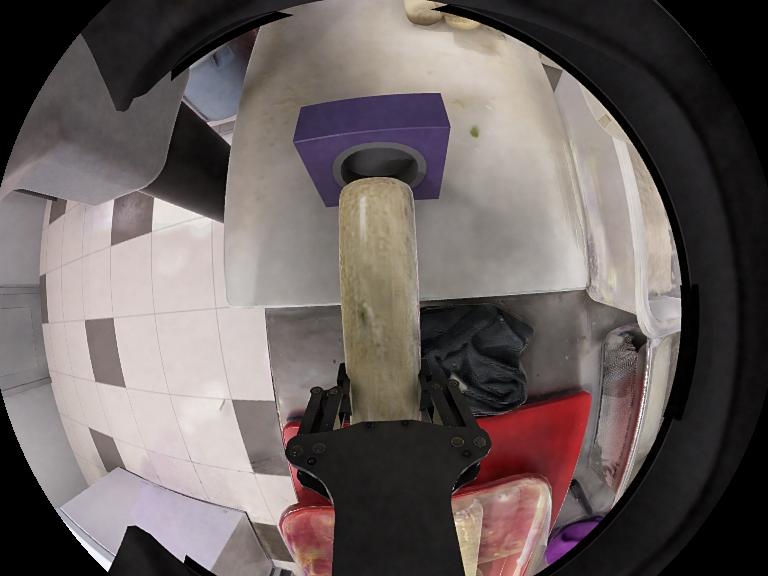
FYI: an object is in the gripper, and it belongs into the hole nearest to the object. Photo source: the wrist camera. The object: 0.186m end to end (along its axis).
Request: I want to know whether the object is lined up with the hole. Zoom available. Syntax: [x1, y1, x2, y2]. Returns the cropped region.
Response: [90, 30, 530, 470]
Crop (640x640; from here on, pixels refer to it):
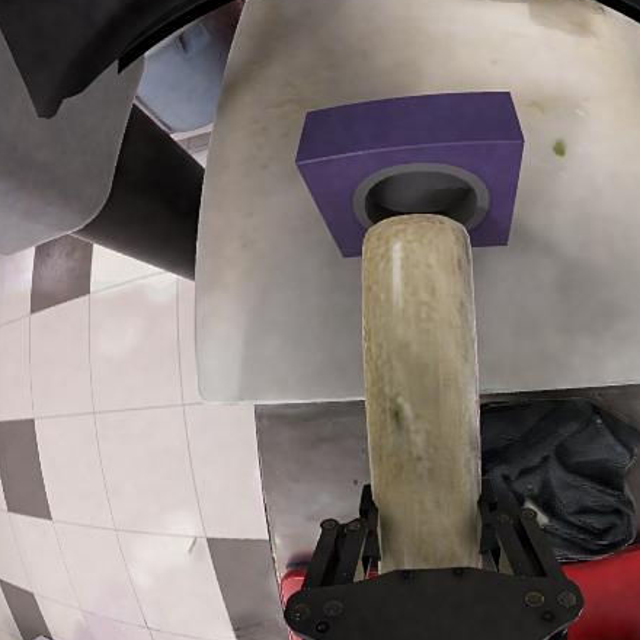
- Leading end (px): (416,225)
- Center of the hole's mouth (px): (421,206)
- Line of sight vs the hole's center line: 51°
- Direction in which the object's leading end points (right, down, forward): [-0.04, -1.00, 0.00]
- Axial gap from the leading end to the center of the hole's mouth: 10.4 mm
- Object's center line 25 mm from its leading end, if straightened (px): (417,275)
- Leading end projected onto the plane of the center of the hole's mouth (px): (415,207)

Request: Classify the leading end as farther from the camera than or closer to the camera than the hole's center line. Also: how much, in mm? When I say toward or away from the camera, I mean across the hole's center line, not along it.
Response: 0.6 mm farther

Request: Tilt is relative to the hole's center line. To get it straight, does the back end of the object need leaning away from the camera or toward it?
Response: Toward the camera

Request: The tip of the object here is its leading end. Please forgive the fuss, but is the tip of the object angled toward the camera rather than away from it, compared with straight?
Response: Yes

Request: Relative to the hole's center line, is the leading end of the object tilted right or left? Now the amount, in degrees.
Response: 0°
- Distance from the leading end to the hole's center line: 2.6 mm
